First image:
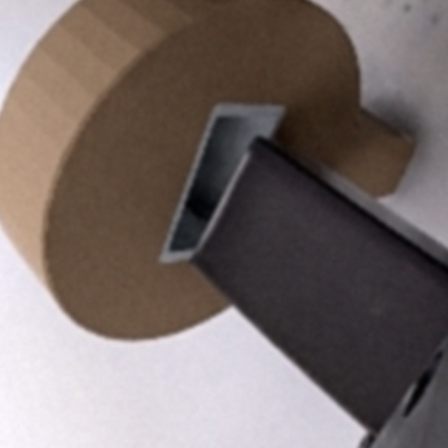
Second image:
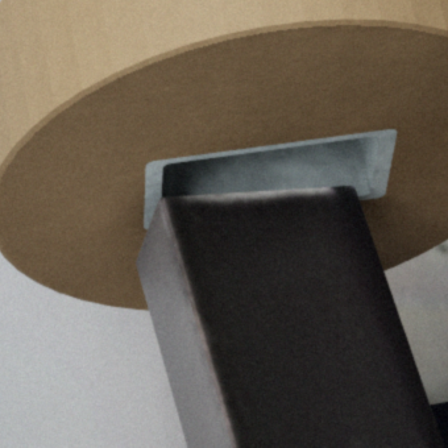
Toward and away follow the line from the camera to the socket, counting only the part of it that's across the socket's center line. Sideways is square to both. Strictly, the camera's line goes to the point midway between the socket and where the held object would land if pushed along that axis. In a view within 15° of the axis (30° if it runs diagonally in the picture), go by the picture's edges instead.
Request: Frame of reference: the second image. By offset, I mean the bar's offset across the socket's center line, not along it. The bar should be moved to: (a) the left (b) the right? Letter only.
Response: b
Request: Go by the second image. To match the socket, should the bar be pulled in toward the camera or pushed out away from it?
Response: Pulled in
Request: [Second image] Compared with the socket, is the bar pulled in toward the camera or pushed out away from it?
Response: Pushed out
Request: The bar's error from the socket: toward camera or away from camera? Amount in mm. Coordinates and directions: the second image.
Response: Away from camera, 7.8 mm.
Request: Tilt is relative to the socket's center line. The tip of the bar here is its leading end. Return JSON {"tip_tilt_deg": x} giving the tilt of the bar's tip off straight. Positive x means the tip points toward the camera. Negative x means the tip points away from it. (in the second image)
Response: {"tip_tilt_deg": -5}
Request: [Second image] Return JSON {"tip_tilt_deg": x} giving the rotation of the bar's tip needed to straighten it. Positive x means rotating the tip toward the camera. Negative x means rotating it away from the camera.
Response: {"tip_tilt_deg": 5}
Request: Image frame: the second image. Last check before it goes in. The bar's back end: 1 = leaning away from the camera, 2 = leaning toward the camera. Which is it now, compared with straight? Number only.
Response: 2
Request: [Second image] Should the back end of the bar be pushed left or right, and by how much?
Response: Left, 5°
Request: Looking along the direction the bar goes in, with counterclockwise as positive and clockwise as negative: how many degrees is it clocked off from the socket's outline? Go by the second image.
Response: -13°
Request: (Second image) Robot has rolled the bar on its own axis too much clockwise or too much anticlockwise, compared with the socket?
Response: clockwise
